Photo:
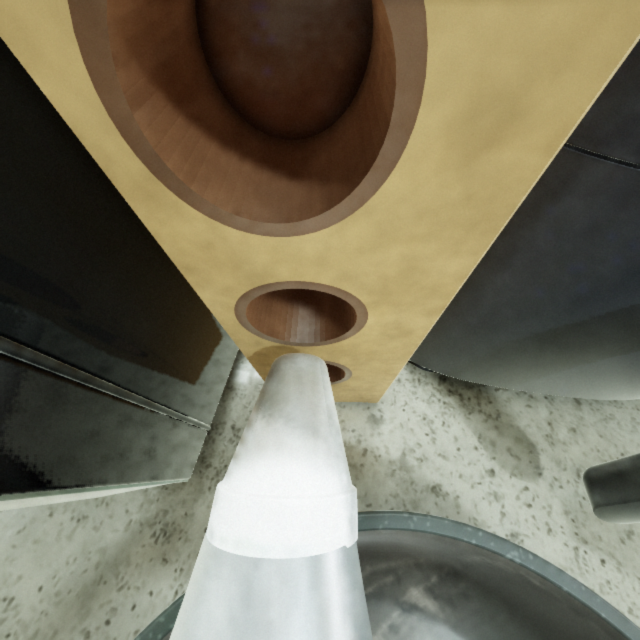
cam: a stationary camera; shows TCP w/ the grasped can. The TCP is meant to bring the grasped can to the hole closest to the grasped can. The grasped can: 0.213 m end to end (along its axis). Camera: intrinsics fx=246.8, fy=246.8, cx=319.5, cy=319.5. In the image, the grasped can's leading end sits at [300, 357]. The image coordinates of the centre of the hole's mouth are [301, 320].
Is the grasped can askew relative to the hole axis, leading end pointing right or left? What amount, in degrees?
1° right

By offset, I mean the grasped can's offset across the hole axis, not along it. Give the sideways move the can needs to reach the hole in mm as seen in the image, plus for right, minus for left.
-0.7 mm

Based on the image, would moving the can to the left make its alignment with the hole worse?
No

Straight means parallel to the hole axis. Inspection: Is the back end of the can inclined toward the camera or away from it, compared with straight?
The back end is inclined 6° away from the camera.

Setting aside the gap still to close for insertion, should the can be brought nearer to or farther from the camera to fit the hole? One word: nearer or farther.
nearer

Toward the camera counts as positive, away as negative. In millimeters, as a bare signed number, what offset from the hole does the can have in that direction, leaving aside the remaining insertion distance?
-10.4
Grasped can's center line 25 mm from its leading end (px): [293, 436]
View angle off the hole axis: 59°
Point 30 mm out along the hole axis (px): [294, 415]
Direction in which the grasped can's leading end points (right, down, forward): [0.05, -0.90, 0.43]
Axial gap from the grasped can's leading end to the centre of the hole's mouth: 9.2 mm
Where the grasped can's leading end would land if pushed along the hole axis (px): [302, 334]
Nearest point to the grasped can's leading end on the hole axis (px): [299, 345]
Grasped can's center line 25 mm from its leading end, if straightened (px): [295, 436]
